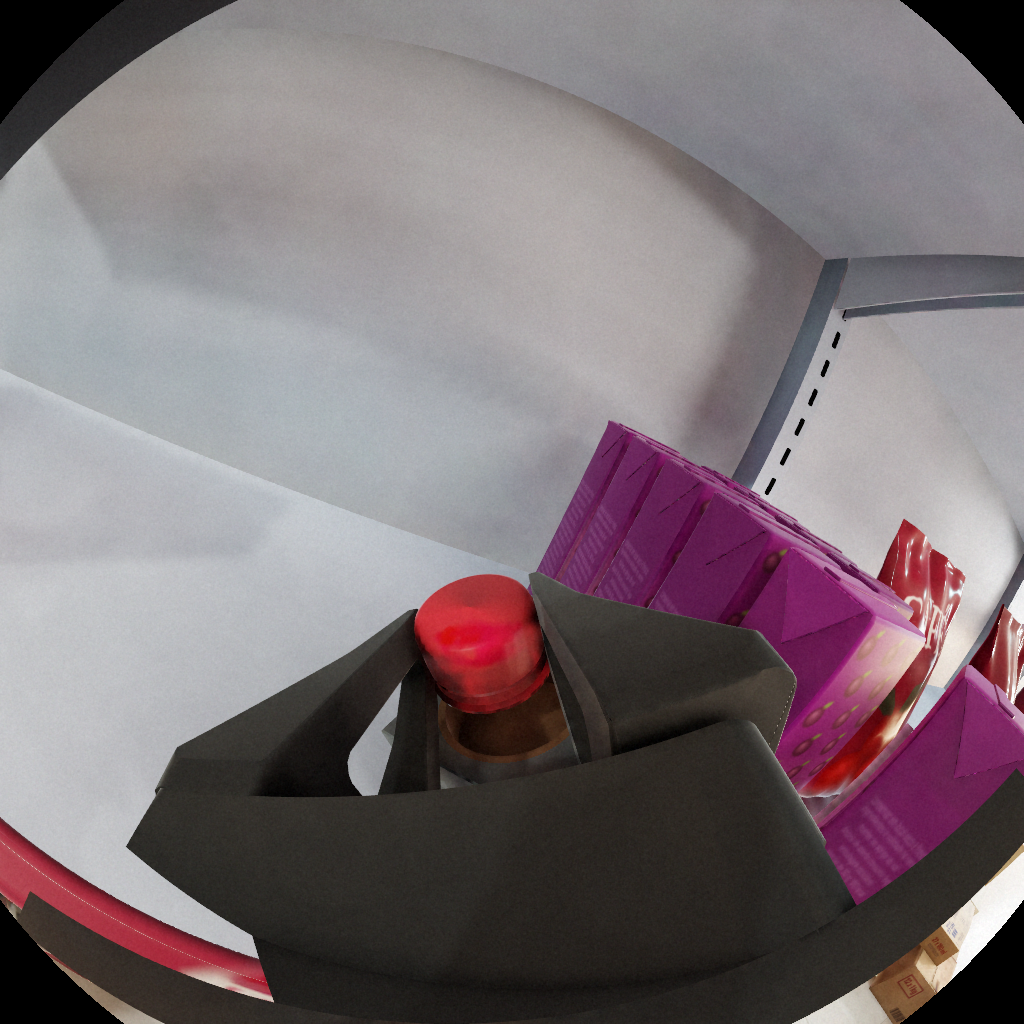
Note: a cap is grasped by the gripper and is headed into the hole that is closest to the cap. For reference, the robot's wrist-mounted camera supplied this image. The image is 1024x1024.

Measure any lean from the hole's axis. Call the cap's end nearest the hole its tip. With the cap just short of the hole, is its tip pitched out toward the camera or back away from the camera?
Back away from the camera

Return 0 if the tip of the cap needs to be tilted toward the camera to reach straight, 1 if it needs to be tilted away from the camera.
0

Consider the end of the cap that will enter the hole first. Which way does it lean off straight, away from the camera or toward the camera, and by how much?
Away from the camera, 4.1°

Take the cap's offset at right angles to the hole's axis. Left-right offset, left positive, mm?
1.8 mm

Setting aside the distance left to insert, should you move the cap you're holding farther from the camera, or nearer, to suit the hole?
Nearer

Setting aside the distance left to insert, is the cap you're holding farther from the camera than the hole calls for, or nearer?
Farther
